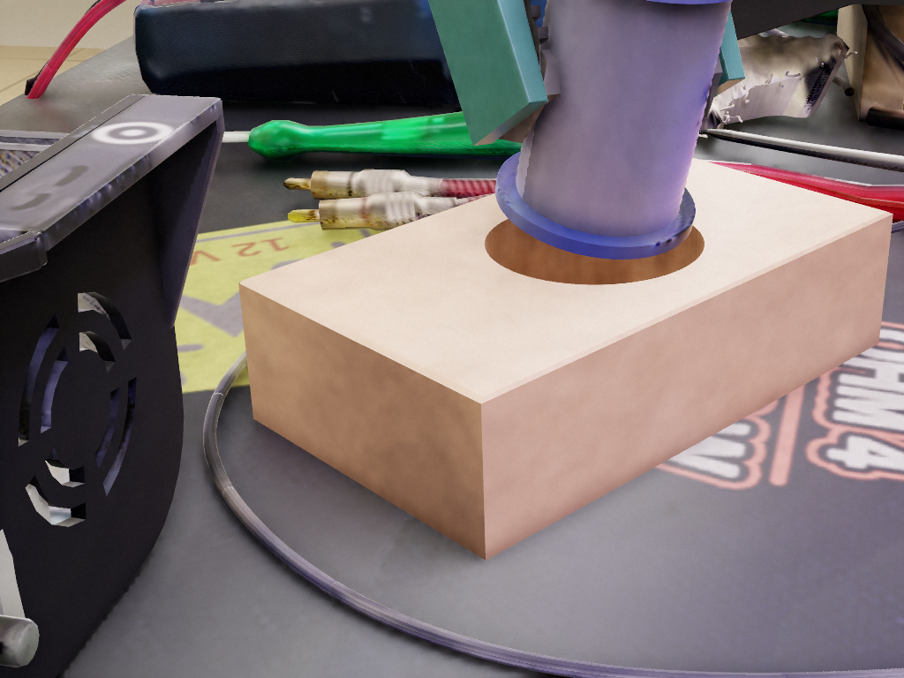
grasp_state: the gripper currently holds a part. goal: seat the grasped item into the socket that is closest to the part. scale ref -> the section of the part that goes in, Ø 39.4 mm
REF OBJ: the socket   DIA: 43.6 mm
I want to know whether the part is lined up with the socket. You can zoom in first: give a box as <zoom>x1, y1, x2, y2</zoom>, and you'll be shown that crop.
<zoom>410, 0, 890, 480</zoom>
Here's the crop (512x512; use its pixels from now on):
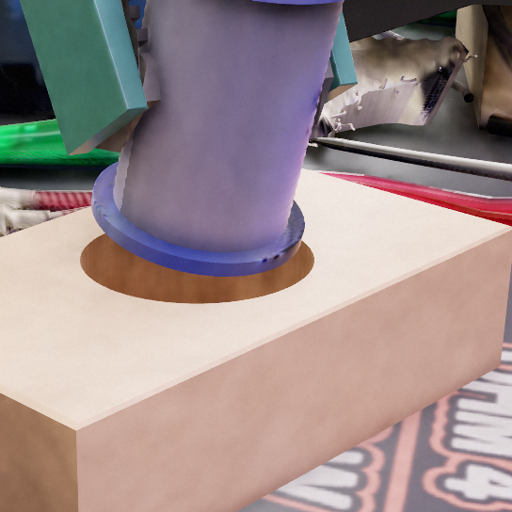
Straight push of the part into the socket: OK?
Not yet. Swing the part's top 10.4° left and 10.0° to the far side, pivoting on its lower end. Then push it straight in.
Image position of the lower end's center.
(196, 216)
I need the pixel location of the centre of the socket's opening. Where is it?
(196, 256)
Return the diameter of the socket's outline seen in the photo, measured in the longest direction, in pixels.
234
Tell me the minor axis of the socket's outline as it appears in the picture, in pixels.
88
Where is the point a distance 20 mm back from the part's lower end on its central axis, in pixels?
(217, 119)
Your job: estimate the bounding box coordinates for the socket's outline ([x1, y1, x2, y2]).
[80, 215, 314, 303]
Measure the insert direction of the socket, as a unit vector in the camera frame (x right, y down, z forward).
[0.03, 0.90, 0.44]
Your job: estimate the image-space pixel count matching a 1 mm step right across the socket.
5.4
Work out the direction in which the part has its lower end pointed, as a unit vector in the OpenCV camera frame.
[-0.13, 0.79, 0.59]
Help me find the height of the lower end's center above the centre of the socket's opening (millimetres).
8.1
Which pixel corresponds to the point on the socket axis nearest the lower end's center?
(196, 215)
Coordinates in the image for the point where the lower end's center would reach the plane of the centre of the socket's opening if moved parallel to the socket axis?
(195, 256)
